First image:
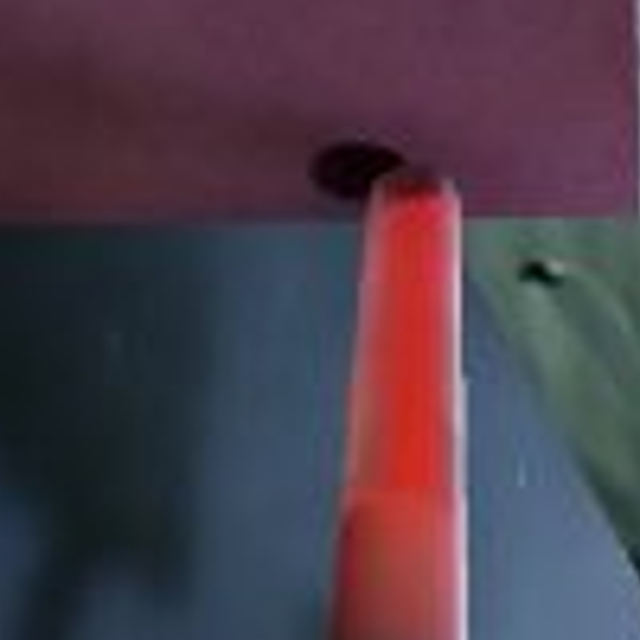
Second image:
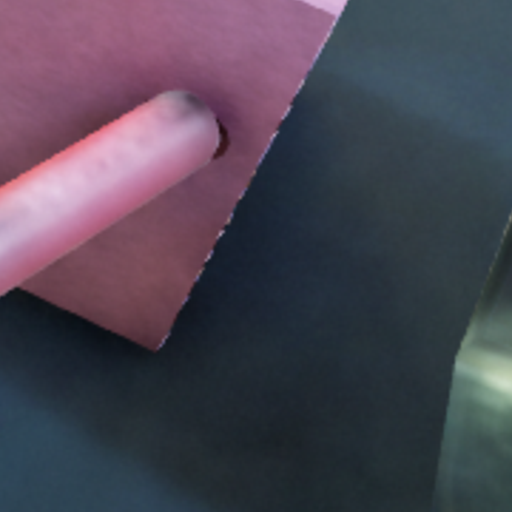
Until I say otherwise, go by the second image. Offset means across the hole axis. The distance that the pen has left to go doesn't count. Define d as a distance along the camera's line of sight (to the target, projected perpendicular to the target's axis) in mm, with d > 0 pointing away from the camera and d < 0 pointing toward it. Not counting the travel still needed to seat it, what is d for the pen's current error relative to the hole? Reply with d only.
-5
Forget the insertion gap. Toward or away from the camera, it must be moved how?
Away from the camera
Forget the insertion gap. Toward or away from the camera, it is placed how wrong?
Too much toward the camera
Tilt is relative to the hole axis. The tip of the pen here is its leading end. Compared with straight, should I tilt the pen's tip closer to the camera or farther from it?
Closer to the camera.
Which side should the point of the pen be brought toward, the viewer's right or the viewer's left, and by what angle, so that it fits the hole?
The viewer's left, 27°
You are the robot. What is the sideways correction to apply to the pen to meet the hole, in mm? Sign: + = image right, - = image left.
-1 mm
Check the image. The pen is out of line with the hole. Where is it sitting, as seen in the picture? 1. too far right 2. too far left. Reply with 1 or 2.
1
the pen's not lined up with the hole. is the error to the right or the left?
to the right
